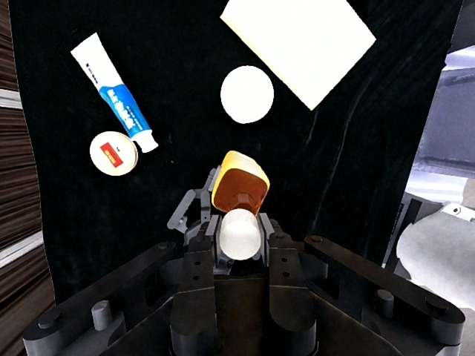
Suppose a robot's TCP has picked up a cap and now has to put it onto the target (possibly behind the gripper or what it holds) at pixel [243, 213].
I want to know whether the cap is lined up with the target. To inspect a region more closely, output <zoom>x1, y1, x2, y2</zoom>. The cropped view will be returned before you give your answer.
<zoom>190, 190, 290, 290</zoom>
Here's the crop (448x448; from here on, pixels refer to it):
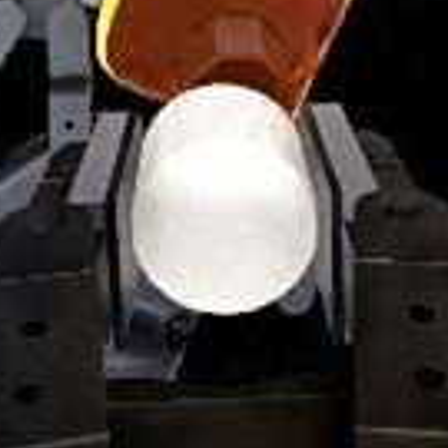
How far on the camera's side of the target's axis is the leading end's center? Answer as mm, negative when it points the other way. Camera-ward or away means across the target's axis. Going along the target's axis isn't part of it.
-3.8
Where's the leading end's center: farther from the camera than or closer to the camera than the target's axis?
Farther
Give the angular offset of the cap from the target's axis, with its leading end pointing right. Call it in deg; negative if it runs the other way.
0
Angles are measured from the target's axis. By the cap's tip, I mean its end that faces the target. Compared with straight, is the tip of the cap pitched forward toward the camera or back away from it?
The tip is pitched back away from the camera.
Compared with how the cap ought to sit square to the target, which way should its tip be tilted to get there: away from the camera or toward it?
Toward it
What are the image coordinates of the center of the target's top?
[238, 105]
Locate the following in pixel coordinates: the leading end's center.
[221, 161]
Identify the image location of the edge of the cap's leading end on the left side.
[141, 169]
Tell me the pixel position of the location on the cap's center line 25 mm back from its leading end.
[225, 229]
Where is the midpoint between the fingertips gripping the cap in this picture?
[222, 176]
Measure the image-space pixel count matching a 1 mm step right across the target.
5.1
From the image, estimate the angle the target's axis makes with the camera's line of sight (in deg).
24°
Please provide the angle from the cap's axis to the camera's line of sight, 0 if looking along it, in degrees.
24°
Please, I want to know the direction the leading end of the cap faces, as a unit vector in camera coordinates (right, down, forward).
[-0.01, -0.17, 0.99]
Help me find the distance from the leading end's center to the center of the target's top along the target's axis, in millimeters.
14.8 mm
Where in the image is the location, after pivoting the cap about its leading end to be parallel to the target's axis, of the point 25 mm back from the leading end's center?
[227, 240]
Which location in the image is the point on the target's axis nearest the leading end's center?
[242, 140]
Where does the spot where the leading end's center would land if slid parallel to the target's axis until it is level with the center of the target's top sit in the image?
[219, 125]
